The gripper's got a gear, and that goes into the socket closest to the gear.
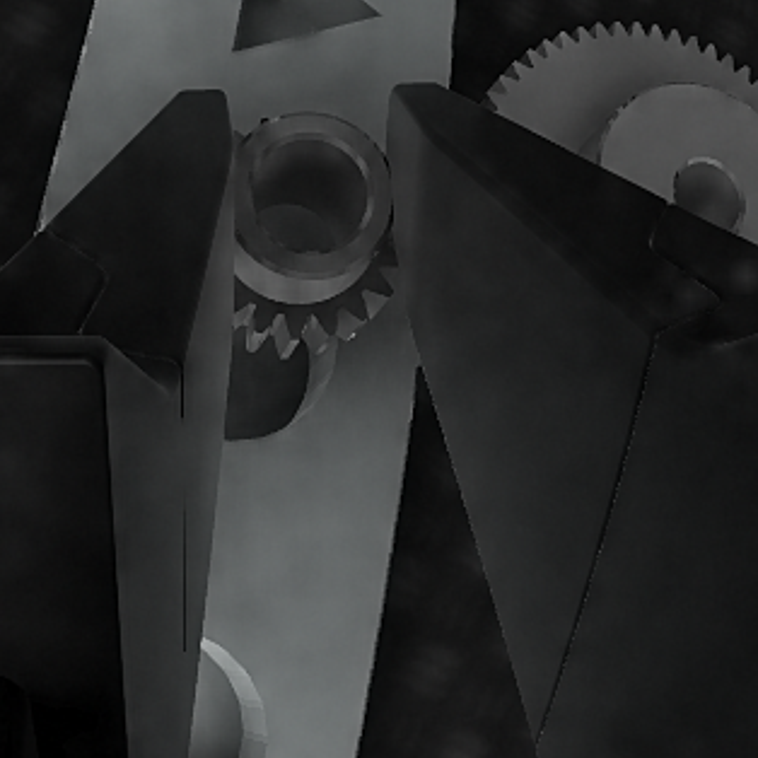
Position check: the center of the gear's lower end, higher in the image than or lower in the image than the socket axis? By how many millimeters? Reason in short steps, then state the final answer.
Leading end at [286, 251], socket at [231, 333]
Gap along the axis ≈ 10.2 mm
Pushed straight in, it lands at [265, 280]
Its miss has a component of 53.6 px up in the image
Scale that way ≈ 8.69 px/mm
Offset = 53.6 / 8.69 = 6.2 mm
Answer: Higher, 6.2 mm

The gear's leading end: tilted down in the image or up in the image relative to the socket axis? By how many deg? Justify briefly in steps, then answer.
Leading end at [286, 251]
20 mm back along its center line: [310, 194]
If it were straight, that would be at [337, 179]
The difference has a component of 14.7 px down in the image
At about 10.49 px/mm, that's 14.7 / 10.49 = 1.4 mm
Its rear end leans asin(1.4 / 20) = 4° that way, so its leading end points up in the image
Answer: Up, 4°
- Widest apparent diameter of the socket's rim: 217 px
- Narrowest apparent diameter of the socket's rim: 205 px
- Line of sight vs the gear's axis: 16°
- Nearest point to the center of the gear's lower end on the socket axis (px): [250, 307]
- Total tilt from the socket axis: 8°
